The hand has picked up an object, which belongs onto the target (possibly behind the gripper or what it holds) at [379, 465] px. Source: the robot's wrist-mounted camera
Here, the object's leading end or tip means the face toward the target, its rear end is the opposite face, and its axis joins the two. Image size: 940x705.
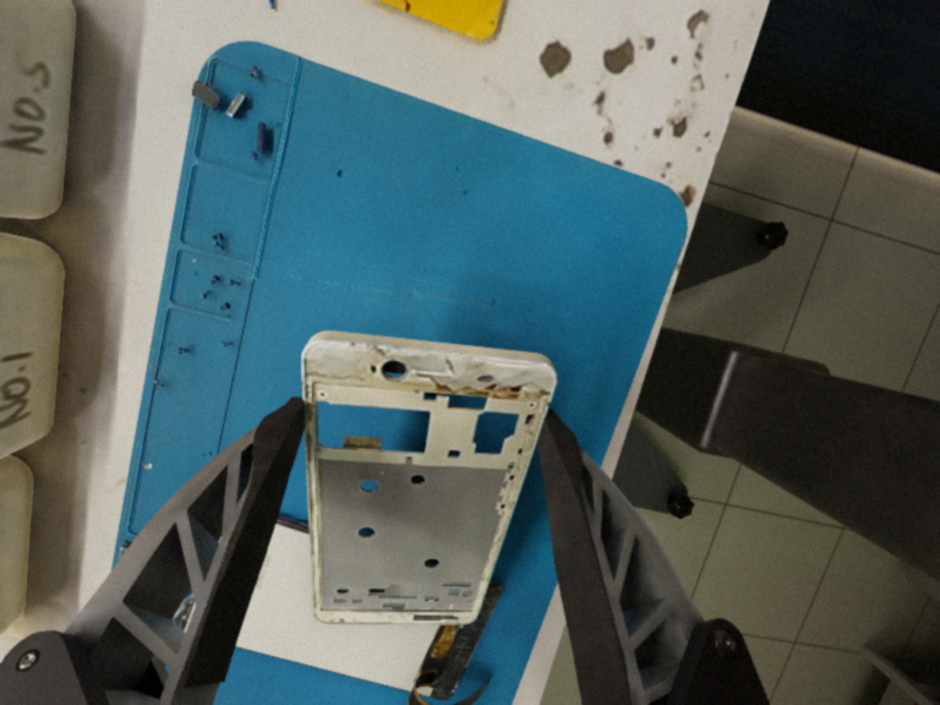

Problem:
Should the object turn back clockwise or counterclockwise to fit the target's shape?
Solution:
clockwise
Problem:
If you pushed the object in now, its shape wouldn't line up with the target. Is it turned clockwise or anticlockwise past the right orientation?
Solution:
It's turned anticlockwise past it.
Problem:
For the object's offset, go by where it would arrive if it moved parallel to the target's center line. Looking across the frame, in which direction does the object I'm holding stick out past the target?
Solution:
To the right.
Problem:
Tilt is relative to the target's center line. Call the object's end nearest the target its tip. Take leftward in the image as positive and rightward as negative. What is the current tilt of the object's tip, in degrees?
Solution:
3.6°
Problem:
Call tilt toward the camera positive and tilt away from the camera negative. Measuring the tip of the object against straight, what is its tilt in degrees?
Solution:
+19.5°
